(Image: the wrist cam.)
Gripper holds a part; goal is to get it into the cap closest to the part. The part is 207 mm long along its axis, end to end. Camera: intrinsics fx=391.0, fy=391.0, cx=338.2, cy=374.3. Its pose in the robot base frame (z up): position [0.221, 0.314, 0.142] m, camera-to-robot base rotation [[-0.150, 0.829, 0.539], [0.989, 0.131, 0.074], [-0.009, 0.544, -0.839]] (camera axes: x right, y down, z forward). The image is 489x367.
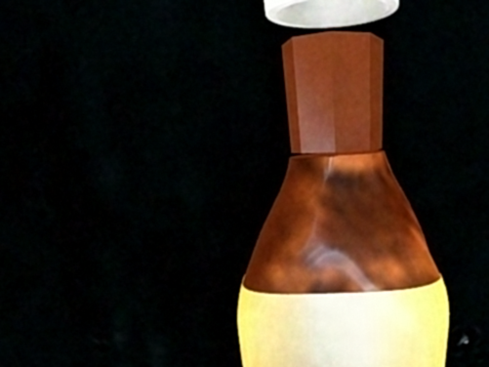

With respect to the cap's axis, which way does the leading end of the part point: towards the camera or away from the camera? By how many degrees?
1 degree away
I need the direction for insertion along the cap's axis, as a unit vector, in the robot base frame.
[-0.98, -0.20, -0.01]
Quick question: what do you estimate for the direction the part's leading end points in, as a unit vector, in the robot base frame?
[-0.98, -0.19, -0.03]
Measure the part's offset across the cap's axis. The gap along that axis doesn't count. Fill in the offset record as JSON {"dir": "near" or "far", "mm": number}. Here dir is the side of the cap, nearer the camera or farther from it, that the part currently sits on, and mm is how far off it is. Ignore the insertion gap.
{"dir": "far", "mm": 2}
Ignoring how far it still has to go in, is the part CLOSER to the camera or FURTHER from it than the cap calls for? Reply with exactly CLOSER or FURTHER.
FURTHER
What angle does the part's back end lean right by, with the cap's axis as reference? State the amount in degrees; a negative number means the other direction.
-1
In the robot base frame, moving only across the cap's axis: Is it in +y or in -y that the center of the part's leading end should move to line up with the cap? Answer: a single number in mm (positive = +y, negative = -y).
0
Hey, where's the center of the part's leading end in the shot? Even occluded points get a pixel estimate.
x=332, y=42
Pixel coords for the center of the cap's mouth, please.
x=331, y=13
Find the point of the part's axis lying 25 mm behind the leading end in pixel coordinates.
x=337, y=165
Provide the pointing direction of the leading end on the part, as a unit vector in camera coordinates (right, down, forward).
[-0.04, -0.85, -0.52]
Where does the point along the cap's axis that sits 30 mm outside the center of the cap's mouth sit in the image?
x=339, y=166
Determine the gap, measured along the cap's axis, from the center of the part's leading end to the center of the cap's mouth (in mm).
5
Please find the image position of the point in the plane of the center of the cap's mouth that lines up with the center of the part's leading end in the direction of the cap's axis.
x=330, y=15
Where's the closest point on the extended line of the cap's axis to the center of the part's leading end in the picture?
x=333, y=41
